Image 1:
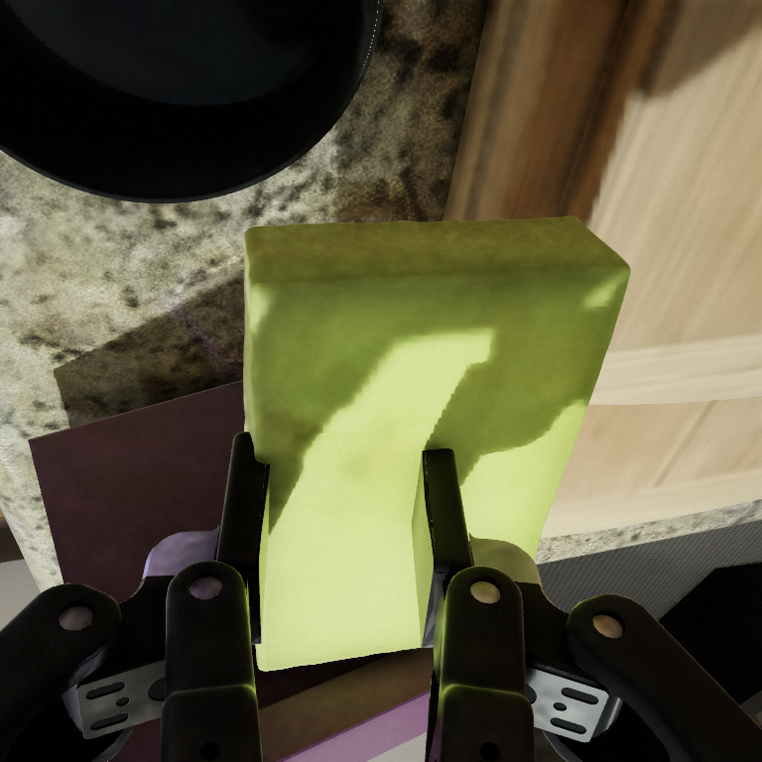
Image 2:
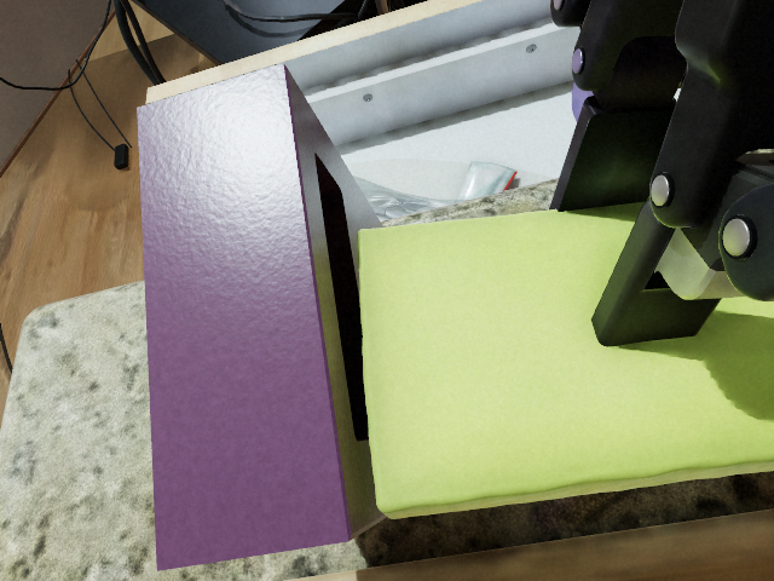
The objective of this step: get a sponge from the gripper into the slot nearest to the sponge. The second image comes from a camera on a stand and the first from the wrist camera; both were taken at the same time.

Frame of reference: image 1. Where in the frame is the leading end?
[382, 621]
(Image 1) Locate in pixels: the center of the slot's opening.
[304, 637]
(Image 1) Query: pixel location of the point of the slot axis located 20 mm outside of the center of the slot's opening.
[307, 604]
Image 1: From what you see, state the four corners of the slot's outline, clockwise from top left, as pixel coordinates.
[150, 645], [404, 547], [448, 628], [181, 746]
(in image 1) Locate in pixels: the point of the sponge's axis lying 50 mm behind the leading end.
[401, 493]
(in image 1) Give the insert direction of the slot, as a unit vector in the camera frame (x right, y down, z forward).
[-0.11, 0.65, 0.75]
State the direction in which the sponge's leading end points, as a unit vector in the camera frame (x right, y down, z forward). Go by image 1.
[-0.09, 0.78, 0.62]
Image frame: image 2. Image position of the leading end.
[365, 368]
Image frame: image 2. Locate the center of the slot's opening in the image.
[347, 295]
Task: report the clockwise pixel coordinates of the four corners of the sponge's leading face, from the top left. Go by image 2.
[351, 228], [360, 270], [381, 521], [372, 509]
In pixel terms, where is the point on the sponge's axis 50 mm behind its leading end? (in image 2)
[572, 344]
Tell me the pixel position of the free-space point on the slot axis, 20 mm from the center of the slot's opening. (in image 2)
[421, 278]
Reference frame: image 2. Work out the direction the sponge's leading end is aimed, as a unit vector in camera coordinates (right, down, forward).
[-0.99, 0.12, 0.02]
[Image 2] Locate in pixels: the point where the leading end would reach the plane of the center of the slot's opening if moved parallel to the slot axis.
[354, 370]
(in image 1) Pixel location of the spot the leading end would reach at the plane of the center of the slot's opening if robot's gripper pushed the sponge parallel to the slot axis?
[381, 625]
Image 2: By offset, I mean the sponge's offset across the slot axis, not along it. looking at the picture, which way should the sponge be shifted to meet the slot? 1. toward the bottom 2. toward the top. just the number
2
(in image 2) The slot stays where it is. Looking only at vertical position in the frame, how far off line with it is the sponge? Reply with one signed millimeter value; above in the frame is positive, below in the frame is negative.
-18.7 mm
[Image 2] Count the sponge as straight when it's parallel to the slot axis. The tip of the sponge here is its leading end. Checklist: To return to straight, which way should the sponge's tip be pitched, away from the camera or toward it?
The tip should be pitched 8° away from the camera.
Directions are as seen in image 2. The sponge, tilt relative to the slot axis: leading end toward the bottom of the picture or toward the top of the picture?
up
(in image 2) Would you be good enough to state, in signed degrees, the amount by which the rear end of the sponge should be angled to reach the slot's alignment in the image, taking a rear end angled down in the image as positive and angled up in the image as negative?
-6°
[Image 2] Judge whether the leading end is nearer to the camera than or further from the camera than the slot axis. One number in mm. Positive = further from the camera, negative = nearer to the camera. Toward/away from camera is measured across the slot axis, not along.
-9.9
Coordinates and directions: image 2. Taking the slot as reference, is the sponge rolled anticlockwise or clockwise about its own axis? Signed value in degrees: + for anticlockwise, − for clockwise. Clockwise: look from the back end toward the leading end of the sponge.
-13
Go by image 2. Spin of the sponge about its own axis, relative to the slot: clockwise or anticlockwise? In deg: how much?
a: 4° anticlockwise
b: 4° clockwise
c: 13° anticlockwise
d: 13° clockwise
d
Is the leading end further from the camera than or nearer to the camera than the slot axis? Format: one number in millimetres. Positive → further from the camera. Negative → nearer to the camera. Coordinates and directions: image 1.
7.0
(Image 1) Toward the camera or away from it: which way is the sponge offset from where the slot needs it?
Away
